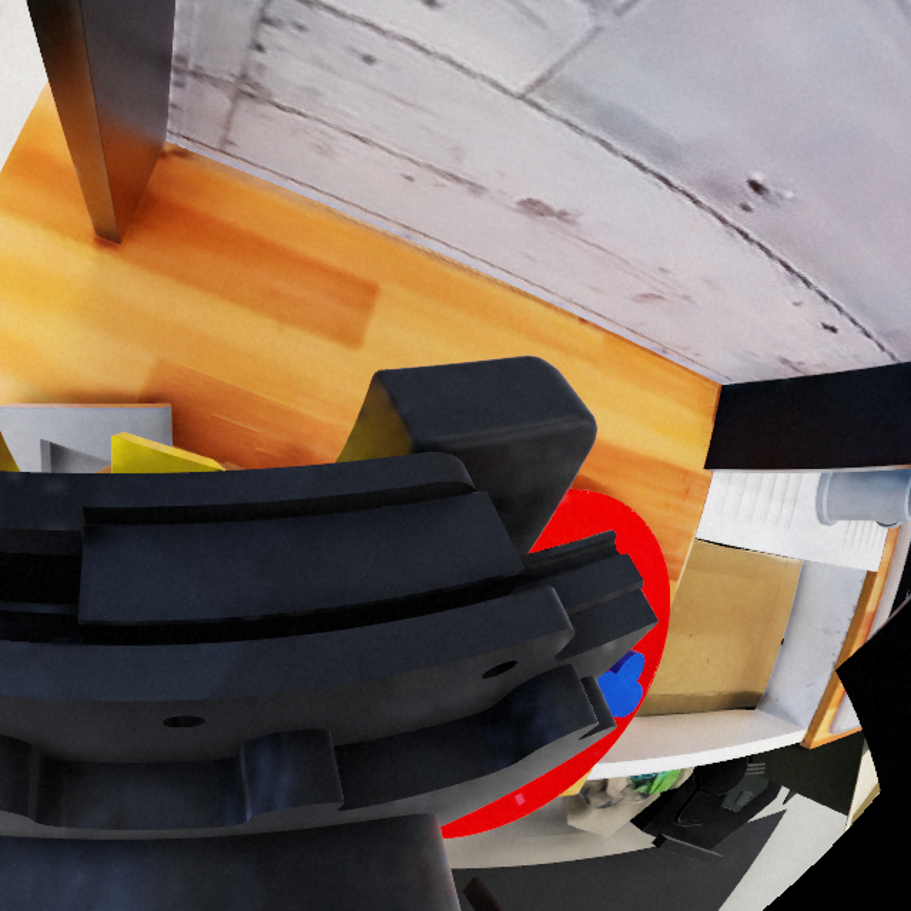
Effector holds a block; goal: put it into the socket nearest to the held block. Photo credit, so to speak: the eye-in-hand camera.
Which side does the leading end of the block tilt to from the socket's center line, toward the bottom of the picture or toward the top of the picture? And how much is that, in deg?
5 degrees down

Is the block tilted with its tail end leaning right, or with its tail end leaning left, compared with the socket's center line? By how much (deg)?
1 degree left

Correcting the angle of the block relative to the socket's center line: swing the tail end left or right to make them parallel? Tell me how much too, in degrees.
1 degree right

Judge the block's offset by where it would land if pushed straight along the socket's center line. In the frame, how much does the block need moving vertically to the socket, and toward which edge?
8.0 mm, toward the bottom edge
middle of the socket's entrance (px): (87, 512)

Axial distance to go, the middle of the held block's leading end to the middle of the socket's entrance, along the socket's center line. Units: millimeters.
Hard to tell when looking along the axis: probably 9 to 32 mm. A side view would settle it.
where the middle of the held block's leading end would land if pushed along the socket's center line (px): (169, 491)
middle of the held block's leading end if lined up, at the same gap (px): (76, 533)
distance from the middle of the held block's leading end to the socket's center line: 29.2 mm
